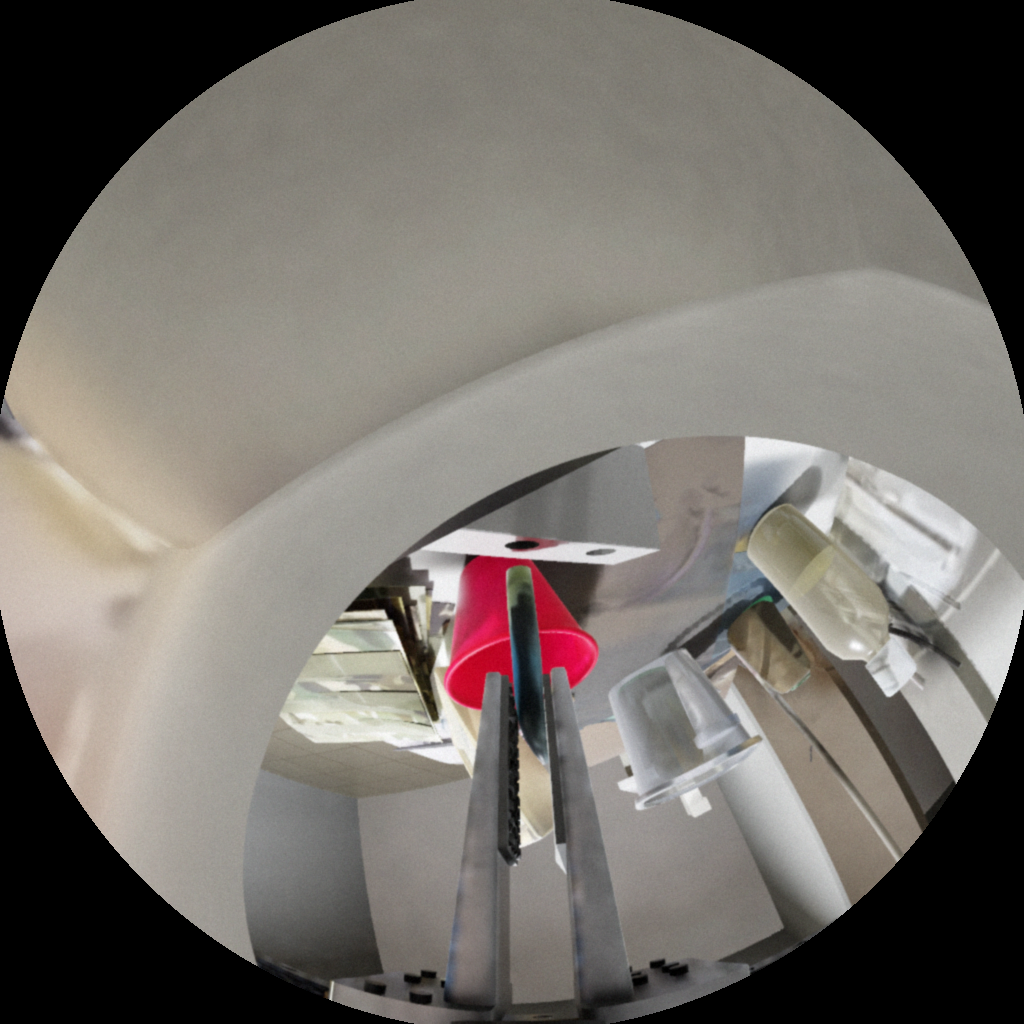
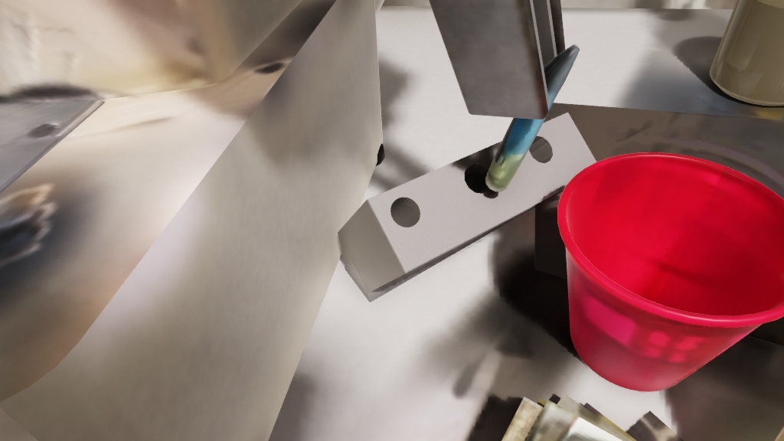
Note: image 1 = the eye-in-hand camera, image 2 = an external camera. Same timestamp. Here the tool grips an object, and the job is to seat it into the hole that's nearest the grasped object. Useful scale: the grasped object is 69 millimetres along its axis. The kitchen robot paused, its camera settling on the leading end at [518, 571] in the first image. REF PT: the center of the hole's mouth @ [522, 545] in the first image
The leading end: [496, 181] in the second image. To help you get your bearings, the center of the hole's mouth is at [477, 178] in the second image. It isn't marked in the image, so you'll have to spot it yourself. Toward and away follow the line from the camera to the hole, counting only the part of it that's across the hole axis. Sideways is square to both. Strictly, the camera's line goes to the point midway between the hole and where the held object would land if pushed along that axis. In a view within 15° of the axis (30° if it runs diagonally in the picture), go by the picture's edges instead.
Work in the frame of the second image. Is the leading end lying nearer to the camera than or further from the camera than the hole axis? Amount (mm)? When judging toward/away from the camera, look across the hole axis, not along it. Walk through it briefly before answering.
The second image: leading end at [496, 181], hole at [477, 178]
The first image: leading end at [518, 571], hole at [522, 545]
Let g be the gap along the axis, d the offset away from the second image's camera, and s the offset downward in the second image
s ≈ 5.4 mm
In the second image it looks 5.0 mm out along the axis: 0.58 g + 0.82 d - 0.02 s = 5.0
In the first image it looks 9.6 mm out along the axis: 0.97 g + 0.08 d + 0.23 s = 9.6
Solving: g = 8.6 mm, d = 0.1 mm
Final answer: 0.1 mm further

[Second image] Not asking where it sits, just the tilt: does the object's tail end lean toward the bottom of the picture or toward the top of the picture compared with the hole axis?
up

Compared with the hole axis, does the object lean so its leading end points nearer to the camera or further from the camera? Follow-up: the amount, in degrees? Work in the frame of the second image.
2 degrees further

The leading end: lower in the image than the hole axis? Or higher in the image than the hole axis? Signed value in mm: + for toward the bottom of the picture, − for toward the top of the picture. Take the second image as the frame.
5.4
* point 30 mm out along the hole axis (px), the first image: [524, 628]
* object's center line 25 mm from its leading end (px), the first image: [524, 635]
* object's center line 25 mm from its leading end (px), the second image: [516, 144]
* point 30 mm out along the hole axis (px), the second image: [516, 150]
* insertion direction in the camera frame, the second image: [-0.32, 0.27, 0.91]
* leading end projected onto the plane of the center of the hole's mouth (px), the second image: [485, 188]
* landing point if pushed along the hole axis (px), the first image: [517, 548]

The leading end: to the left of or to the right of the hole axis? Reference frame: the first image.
left

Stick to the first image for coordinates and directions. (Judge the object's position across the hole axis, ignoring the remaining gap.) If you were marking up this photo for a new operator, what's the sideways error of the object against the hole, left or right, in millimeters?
Left, 1.6 mm
